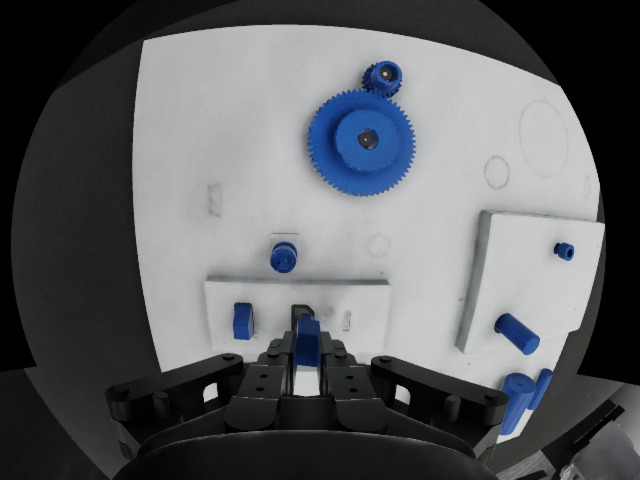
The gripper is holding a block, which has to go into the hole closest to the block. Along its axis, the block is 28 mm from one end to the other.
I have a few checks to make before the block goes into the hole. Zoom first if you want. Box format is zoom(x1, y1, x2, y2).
zoom(260, 290, 360, 390)
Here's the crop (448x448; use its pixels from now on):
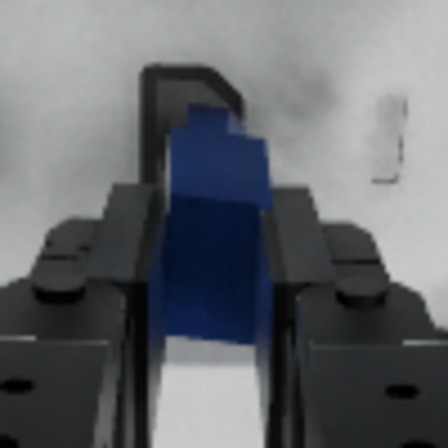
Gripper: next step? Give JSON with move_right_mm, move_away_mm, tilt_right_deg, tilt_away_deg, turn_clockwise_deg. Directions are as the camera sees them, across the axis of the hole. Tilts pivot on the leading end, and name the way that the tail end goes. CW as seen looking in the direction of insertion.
{"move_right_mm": -2.6, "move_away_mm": -2.0, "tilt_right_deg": 1, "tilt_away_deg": 0, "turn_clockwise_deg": 0}
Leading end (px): [210, 161]
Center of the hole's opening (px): [191, 140]
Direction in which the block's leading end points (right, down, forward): [-0.04, -0.21, 0.98]
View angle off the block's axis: 29°
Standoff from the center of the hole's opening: 2.6 mm
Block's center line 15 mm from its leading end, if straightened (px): [213, 218]
